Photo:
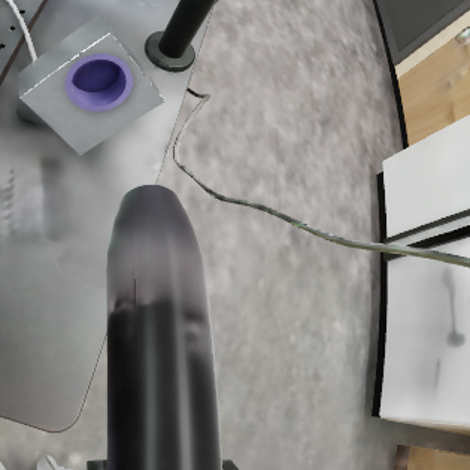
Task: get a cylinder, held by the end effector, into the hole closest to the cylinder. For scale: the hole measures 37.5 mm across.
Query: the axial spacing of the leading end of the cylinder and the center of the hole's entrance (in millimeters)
152.5 mm

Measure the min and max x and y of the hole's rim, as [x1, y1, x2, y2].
[71, 59, 126, 106]

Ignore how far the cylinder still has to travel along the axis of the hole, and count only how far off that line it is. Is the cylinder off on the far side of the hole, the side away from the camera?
No

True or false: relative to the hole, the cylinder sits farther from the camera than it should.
False

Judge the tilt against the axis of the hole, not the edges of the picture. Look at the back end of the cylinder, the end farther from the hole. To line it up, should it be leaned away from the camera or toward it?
Toward it

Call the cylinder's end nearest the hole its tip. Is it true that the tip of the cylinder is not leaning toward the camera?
No

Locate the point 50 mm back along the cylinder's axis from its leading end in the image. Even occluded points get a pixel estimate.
(157, 301)

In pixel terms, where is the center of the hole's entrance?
(99, 83)

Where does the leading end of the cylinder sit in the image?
(149, 201)

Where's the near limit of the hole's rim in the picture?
(90, 60)

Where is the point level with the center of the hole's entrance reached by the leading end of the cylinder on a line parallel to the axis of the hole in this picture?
(99, 67)

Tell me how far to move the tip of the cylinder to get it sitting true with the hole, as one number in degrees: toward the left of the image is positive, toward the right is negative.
10°

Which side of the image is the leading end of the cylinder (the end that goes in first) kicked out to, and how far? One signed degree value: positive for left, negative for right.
-10°
